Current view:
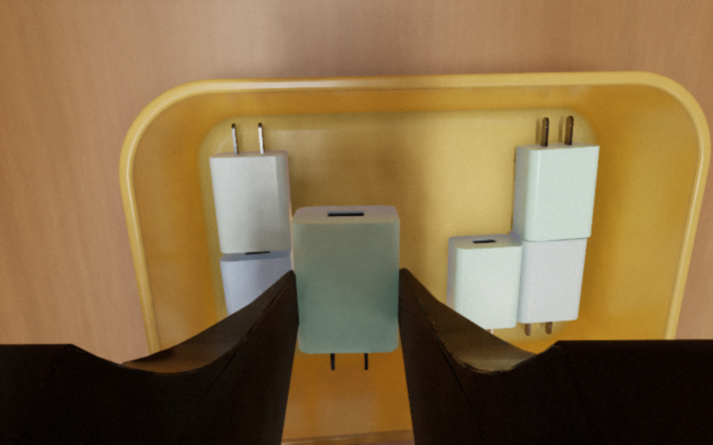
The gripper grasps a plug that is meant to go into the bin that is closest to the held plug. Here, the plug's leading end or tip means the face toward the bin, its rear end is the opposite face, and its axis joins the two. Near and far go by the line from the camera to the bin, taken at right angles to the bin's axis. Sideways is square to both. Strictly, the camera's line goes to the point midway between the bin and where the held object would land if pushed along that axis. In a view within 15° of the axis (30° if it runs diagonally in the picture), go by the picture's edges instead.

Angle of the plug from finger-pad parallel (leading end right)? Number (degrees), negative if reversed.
-1

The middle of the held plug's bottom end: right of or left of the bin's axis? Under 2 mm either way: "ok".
Left

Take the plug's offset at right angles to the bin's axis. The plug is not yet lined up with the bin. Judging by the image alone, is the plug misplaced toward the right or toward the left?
Toward the left

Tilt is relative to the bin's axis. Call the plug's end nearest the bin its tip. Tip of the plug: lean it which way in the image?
Left

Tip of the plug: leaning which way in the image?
Right

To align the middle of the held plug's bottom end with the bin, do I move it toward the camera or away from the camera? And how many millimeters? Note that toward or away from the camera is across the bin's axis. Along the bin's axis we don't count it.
Away, 23.4 mm

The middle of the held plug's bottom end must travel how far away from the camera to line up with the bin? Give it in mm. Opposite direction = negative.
23.4

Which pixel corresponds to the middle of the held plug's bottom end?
[347, 265]

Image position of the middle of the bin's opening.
[427, 279]

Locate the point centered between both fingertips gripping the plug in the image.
[346, 265]

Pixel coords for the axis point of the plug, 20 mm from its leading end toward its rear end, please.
[346, 287]

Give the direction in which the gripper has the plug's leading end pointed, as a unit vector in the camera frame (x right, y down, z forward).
[0.00, -0.28, 0.96]

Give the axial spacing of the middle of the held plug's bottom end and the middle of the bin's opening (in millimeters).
10.9 mm

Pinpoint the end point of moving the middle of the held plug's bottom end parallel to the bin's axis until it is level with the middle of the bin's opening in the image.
[346, 255]

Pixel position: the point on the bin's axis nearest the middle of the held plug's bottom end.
[433, 290]
